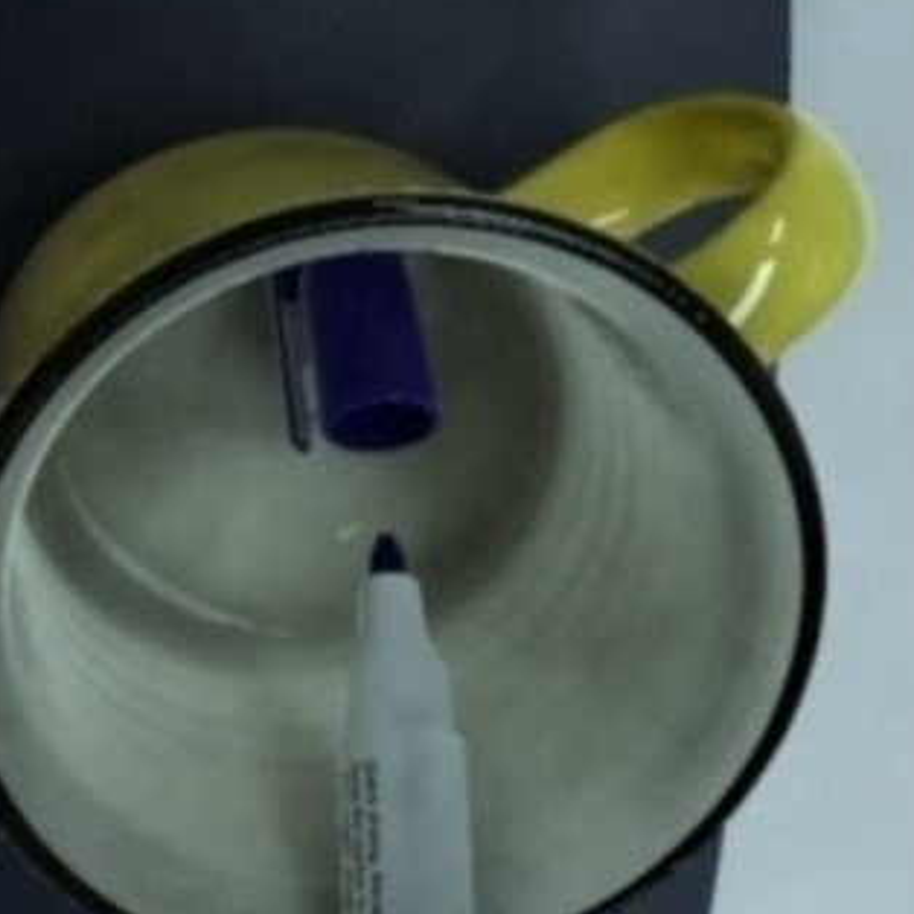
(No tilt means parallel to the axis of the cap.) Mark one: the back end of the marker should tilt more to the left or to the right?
right

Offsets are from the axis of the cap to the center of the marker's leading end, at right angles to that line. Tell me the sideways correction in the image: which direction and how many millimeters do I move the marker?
Right, 1.9 mm

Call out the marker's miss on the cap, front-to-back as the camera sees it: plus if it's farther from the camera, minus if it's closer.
-3.5 mm

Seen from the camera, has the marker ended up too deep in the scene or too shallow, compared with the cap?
Too shallow

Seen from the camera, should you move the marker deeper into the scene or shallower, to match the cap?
Deeper

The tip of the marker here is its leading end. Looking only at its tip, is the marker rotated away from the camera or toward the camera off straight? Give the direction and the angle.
Away from the camera, 4.7°
